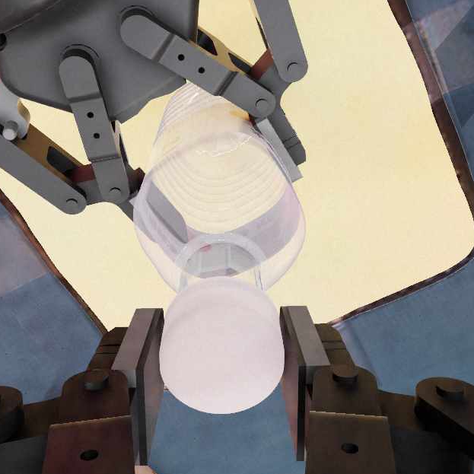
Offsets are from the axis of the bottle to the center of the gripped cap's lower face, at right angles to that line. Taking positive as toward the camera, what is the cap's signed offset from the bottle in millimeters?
+1.5 mm

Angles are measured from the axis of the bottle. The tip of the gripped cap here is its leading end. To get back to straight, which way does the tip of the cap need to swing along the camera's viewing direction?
Toward the camera

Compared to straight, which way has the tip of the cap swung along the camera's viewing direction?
Away from the camera
